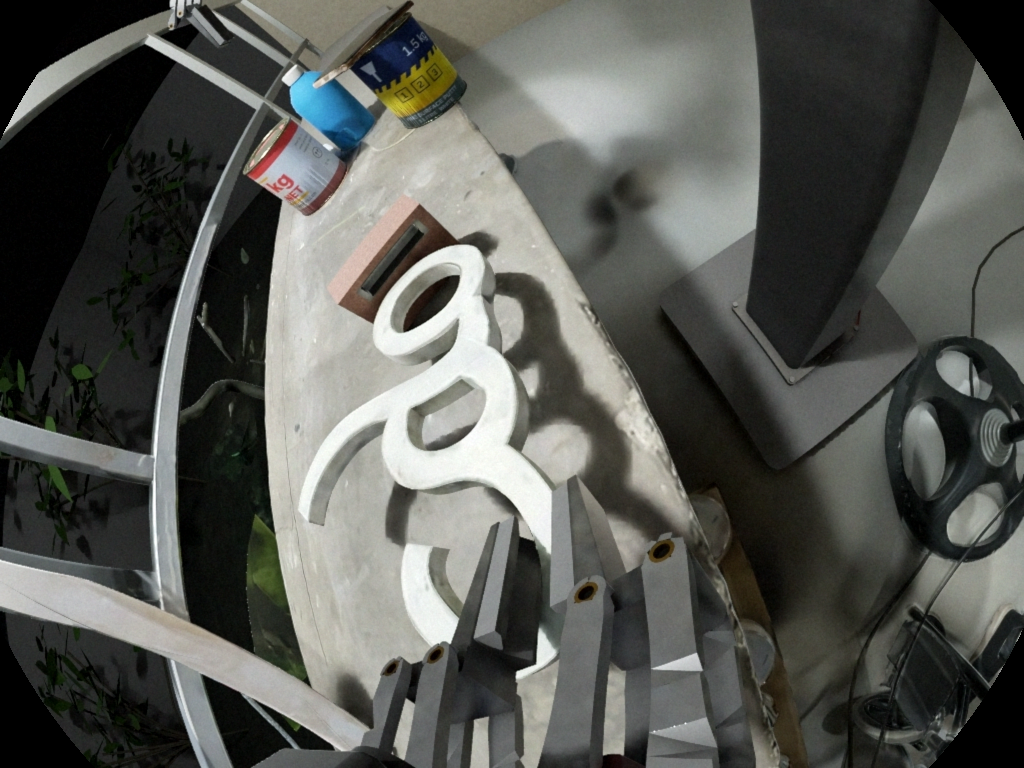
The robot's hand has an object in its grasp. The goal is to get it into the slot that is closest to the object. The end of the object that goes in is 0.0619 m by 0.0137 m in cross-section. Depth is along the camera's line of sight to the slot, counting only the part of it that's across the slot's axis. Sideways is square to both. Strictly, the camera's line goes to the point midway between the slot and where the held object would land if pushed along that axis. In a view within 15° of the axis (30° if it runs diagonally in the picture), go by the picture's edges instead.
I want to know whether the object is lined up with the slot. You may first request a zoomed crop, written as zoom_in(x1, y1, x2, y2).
zoom_in(290, 80, 760, 550)
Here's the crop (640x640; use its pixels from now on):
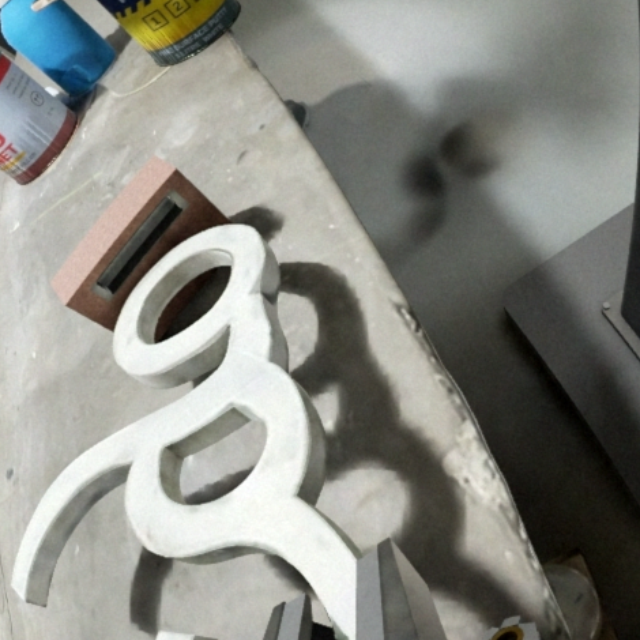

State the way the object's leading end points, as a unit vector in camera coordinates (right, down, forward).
[-0.28, -0.74, 0.61]

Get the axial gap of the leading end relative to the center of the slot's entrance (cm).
0.90

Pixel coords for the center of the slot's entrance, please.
(139, 245)

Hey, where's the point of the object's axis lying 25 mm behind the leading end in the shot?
(181, 283)

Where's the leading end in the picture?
(176, 258)

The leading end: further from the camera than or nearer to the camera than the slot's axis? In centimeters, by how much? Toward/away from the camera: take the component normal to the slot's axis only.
1.95 cm further

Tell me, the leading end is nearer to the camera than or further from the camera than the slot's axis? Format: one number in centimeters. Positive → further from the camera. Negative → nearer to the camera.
1.95

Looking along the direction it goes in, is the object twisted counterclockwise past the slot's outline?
No.

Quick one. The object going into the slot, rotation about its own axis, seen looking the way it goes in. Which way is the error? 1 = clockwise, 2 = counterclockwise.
1

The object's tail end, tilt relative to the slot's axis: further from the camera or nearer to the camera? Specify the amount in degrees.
10 deg nearer

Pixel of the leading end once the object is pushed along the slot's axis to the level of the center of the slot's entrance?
(169, 252)
